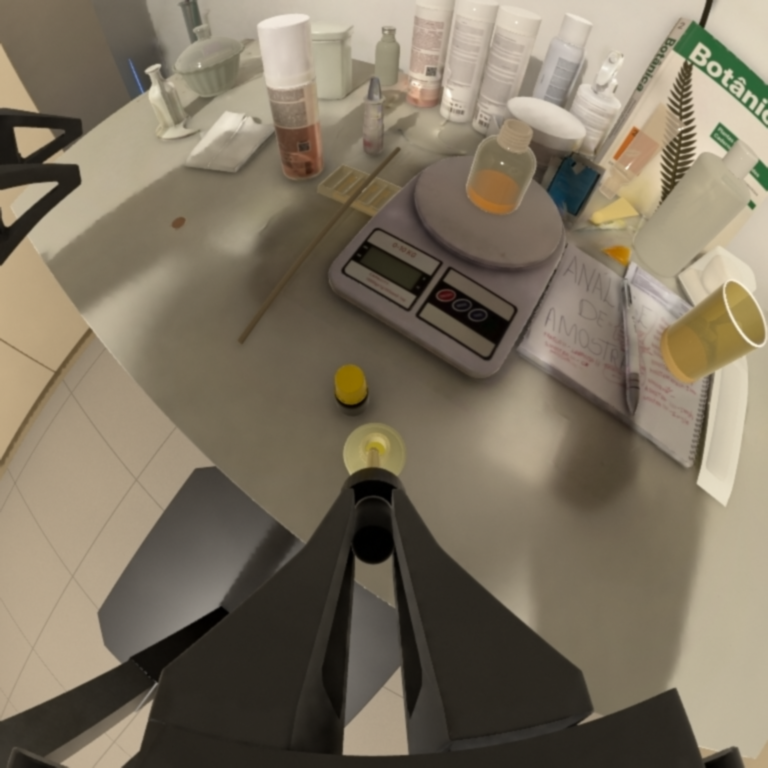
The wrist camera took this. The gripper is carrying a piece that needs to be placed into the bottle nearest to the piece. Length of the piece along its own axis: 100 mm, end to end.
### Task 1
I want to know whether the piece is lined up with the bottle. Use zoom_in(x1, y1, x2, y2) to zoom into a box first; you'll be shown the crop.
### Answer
zoom_in(310, 410, 410, 510)
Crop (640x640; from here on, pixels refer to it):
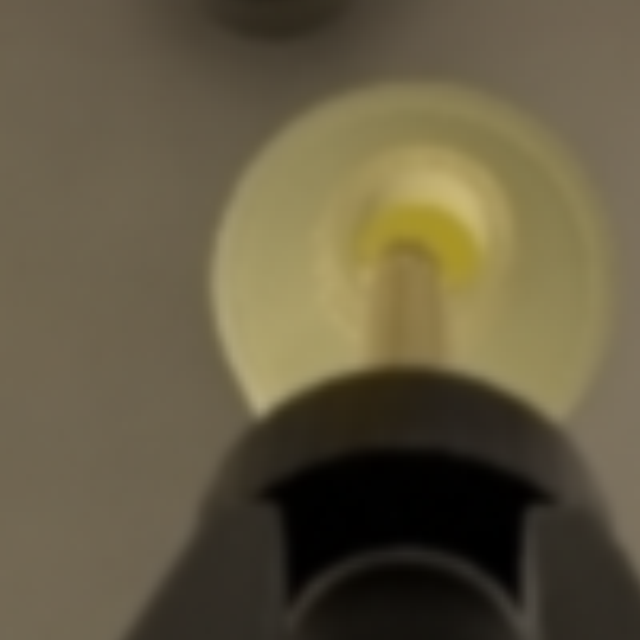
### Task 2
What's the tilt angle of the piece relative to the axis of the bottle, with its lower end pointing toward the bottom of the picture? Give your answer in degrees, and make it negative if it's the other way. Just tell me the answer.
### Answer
-24
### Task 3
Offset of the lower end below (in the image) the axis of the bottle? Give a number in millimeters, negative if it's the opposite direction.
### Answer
5.7
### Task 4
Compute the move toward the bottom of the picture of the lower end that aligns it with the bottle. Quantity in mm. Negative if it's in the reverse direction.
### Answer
-5.7
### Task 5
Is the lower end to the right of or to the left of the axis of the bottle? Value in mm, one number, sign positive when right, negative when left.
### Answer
-1.6
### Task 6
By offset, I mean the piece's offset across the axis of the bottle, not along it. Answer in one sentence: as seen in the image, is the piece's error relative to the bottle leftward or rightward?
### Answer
Its error is leftward.
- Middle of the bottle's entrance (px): (422, 233)
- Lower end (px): (405, 263)
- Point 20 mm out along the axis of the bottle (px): (426, 192)
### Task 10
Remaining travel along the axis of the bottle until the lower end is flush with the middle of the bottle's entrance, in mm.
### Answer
Hard to tell from nearly end-on: roughly 8 to 30 mm. A look from the side would help.
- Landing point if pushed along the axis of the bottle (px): (403, 297)
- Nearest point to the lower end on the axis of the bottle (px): (426, 193)
